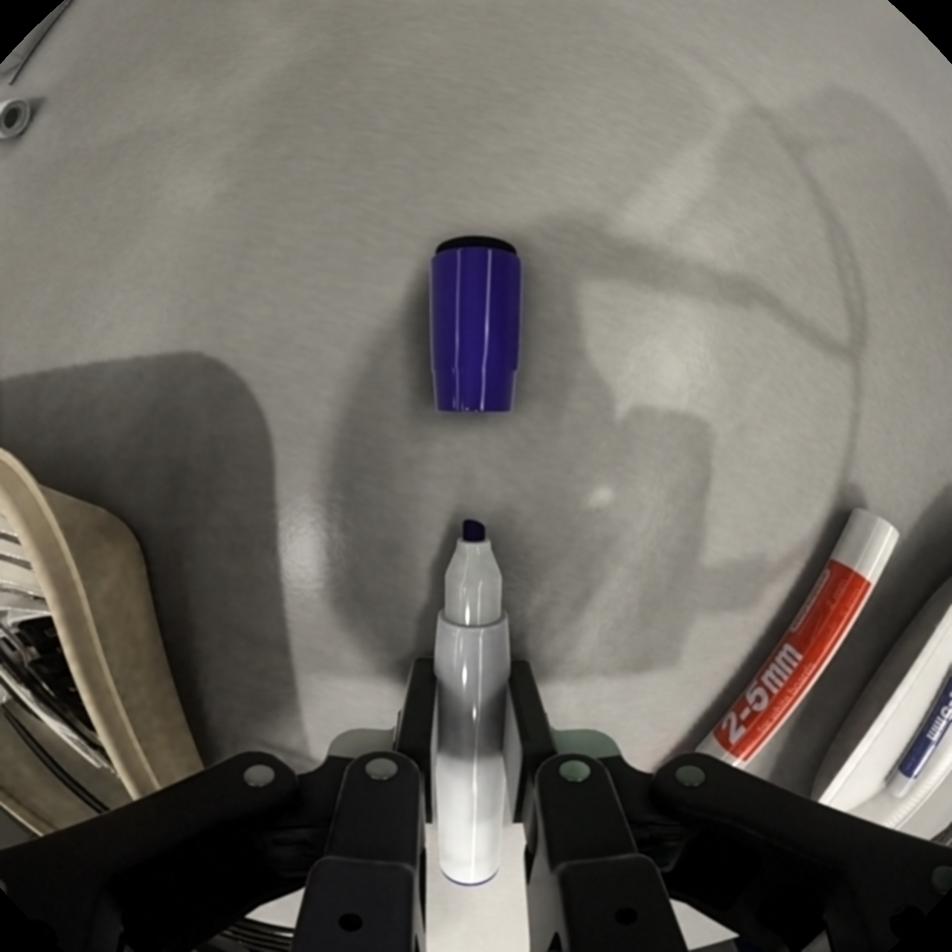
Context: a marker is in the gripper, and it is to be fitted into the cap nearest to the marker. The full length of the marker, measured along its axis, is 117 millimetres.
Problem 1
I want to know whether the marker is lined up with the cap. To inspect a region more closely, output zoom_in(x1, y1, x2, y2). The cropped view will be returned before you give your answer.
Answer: zoom_in(340, 290, 710, 660)
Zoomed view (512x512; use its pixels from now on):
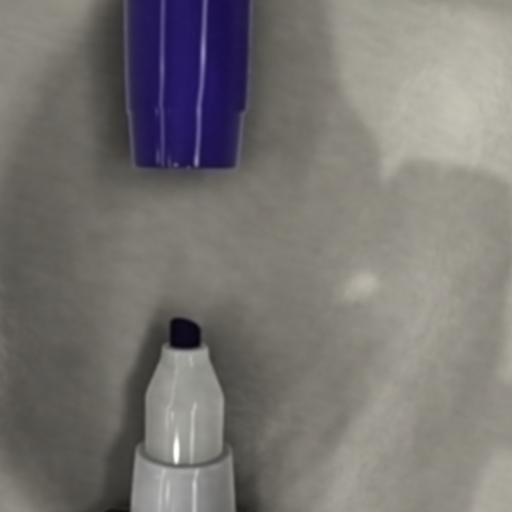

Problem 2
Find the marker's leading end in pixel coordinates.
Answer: (182, 316)

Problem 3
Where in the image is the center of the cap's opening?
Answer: (185, 167)

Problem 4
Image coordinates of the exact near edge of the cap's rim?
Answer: (185, 168)

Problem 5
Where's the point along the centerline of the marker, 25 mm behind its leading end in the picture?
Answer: (181, 469)

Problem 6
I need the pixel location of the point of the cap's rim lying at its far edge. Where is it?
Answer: (185, 167)

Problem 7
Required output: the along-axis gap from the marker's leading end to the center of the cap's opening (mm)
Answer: 22 mm

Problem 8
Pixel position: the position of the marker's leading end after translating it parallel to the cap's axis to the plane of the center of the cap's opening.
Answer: (184, 167)

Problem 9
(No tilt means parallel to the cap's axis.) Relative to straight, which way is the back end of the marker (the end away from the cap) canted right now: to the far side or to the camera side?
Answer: Camera side
